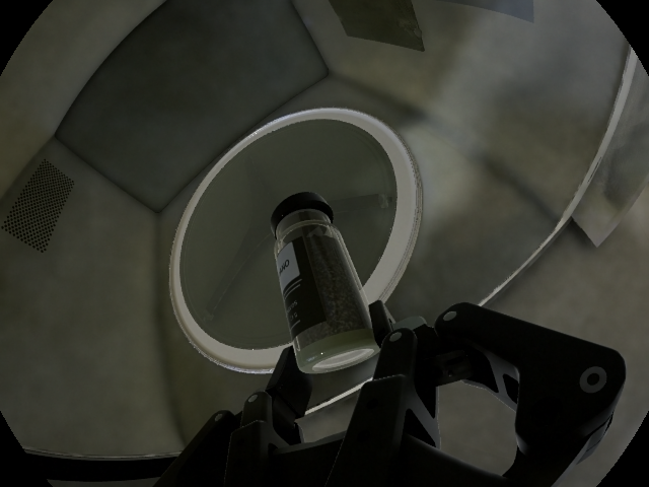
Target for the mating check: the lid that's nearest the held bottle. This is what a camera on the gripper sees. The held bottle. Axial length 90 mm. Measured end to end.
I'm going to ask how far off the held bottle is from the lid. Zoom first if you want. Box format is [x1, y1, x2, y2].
[140, 120, 440, 420]
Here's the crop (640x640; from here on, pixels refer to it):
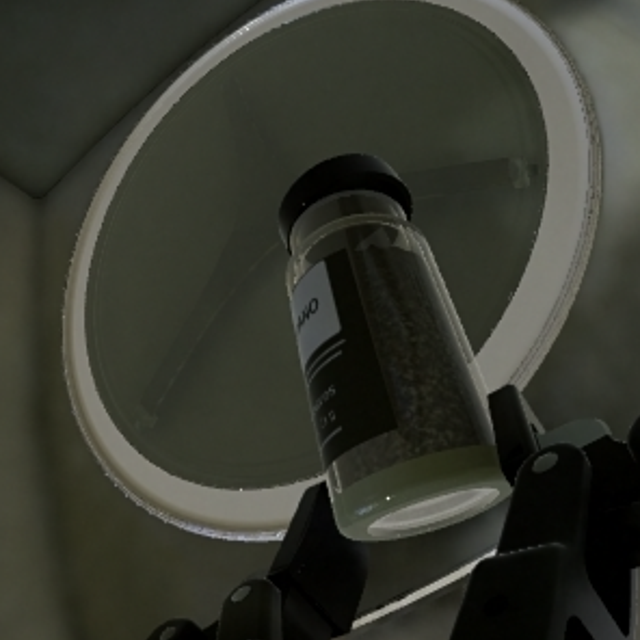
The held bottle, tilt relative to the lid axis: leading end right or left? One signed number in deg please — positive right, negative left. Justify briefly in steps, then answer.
Leading end at (348, 235)
50 mm back along its center line: (389, 370)
If it were straight, that would be at (422, 357)
The difference has a component of 35.4 px left
At about 3.84 px/mm, that's 35.4 / 3.84 = 9.2 mm
Its rear end leans asin(9.2 / 50) = 11° that way, so its leading end points right
=> +11
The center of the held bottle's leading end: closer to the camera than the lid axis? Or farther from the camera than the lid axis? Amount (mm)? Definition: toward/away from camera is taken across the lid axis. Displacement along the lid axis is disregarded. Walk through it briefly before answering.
Leading end at (348, 235), lid at (352, 228)
Gap along the axis ≈ 5.7 mm
Pushed straight in, it lands at (342, 224)
Its miss has a component of 9.3 px closer to the camera
Scale that way ≈ 2.09 px/mm
Offset = 9.3 / 2.09 = 4.4 mm
=> 4.4 mm closer
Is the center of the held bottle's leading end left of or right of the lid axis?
Left
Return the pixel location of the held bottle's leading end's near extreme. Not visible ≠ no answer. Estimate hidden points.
(326, 196)
